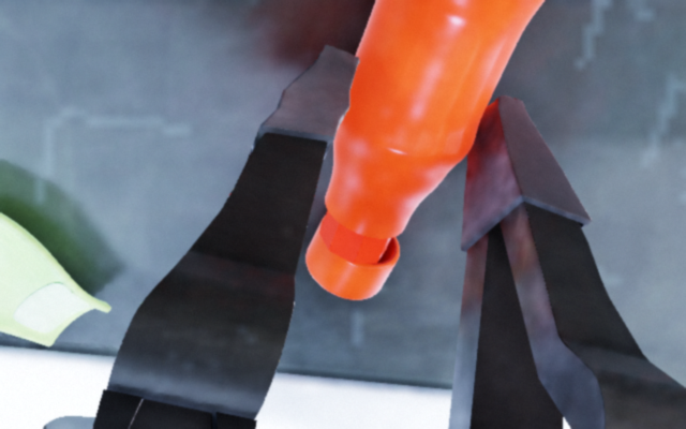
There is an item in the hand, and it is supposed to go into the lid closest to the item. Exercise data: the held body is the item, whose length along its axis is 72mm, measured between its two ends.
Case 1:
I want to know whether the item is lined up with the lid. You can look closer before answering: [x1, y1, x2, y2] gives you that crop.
[210, 30, 510, 330]
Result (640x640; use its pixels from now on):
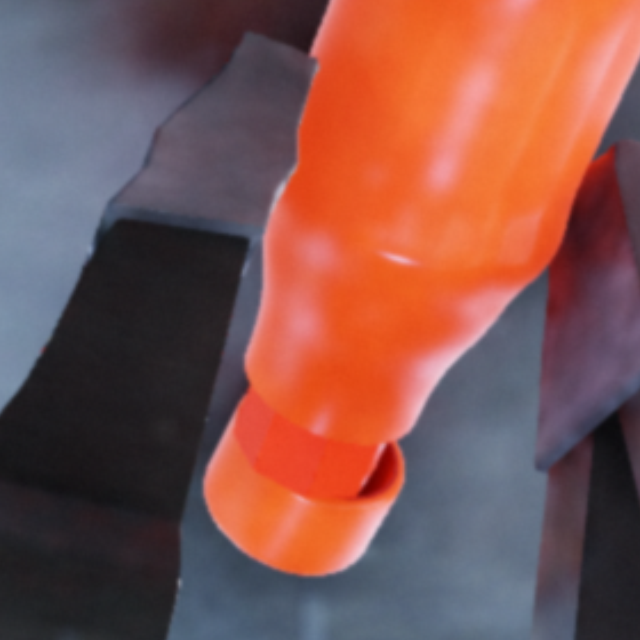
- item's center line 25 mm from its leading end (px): [385, 260]
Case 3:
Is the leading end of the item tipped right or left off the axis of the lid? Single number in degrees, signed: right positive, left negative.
4.2
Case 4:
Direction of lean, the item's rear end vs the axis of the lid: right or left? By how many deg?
4.2° left
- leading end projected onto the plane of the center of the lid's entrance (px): [293, 470]
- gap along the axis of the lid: 3.0 mm
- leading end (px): [303, 451]
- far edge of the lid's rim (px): [344, 399]
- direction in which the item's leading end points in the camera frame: [-0.31, 0.77, 0.55]
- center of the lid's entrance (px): [323, 439]
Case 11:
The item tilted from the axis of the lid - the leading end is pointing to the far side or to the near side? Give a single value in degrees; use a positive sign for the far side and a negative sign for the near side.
-1.9
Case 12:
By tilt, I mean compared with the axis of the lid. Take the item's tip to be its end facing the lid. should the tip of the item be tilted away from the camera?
yes
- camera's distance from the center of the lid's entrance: 19.2 cm
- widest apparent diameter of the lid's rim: 157 px
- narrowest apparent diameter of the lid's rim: 92 px
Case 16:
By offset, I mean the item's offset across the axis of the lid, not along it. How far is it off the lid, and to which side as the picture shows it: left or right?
1.3 mm to the left
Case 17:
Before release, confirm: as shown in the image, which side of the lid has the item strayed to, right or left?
Left
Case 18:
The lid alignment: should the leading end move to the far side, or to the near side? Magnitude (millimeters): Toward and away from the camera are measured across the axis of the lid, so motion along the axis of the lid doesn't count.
7.5 mm to the far side
